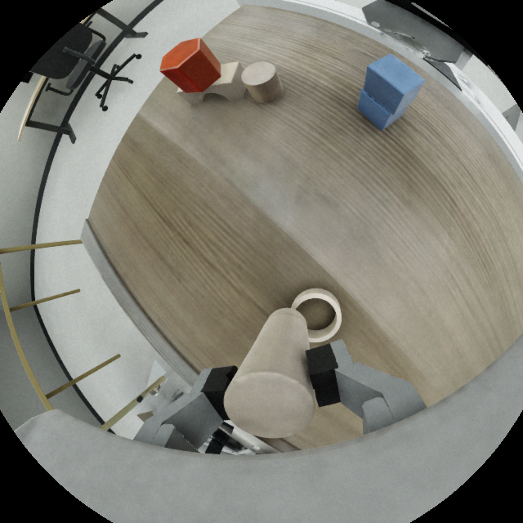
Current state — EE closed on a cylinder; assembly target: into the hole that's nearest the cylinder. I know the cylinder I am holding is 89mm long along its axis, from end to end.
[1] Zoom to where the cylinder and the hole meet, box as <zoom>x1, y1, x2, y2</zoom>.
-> <zoom>190, 230, 430, 470</zoom>
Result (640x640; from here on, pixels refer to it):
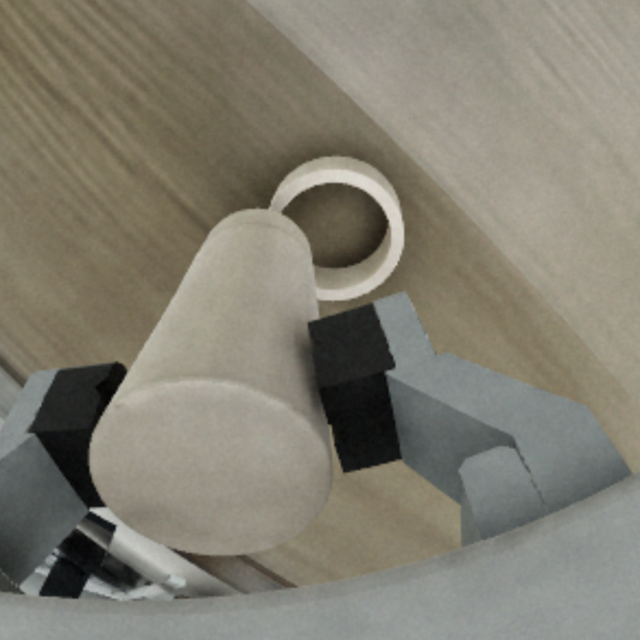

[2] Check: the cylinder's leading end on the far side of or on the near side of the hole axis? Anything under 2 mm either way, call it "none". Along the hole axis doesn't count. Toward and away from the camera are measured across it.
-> far side

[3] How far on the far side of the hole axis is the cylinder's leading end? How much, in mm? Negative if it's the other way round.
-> 6

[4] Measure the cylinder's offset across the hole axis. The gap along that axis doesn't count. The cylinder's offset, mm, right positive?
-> -19 mm

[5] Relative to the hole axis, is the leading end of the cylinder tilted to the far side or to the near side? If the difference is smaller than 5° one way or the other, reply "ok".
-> far side
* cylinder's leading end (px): [256, 262]
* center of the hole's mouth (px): [333, 238]
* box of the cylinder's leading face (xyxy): [201, 208, 311, 312]
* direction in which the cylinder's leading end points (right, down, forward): [0.17, 0.02, 0.99]
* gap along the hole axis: 13 mm
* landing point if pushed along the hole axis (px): [264, 242]
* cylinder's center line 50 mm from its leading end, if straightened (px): [207, 373]
